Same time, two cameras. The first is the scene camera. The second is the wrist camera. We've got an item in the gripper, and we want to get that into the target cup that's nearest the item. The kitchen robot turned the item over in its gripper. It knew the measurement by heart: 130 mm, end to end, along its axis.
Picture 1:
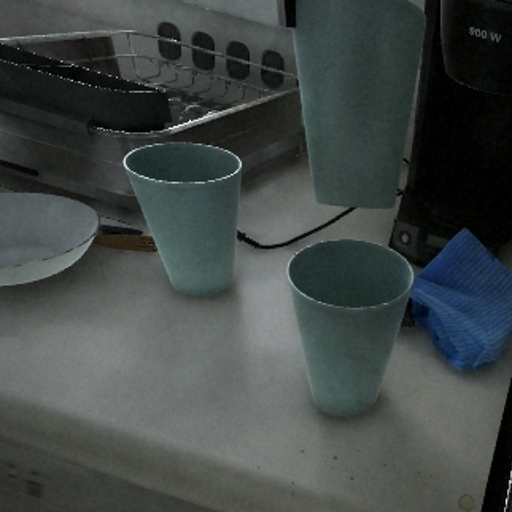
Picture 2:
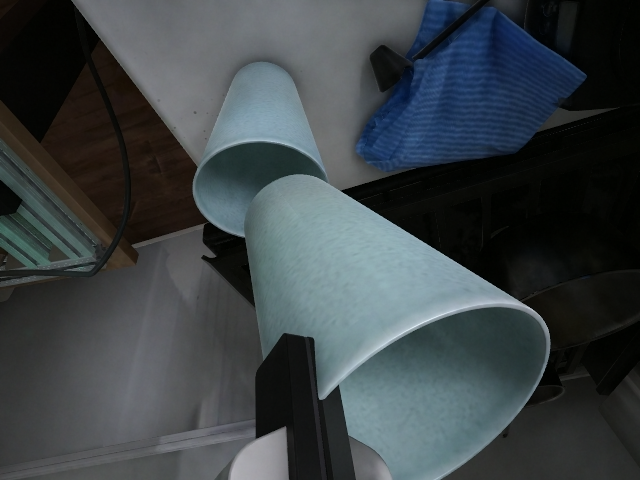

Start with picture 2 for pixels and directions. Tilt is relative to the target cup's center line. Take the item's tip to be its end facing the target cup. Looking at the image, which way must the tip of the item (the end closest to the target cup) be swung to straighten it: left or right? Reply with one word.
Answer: right
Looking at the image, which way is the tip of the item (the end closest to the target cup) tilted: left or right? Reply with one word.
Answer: left
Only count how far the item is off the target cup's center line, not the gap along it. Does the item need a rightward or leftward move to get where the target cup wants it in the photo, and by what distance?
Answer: Leftward, 17.8 mm
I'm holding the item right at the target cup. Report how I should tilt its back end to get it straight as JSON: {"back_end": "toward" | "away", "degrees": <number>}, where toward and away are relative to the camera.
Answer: {"back_end": "away", "degrees": 18.9}
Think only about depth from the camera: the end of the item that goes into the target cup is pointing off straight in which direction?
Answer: Away from the camera
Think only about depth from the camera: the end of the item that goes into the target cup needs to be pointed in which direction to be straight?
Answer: Toward the camera
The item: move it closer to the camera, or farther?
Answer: Farther
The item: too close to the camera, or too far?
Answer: Too close
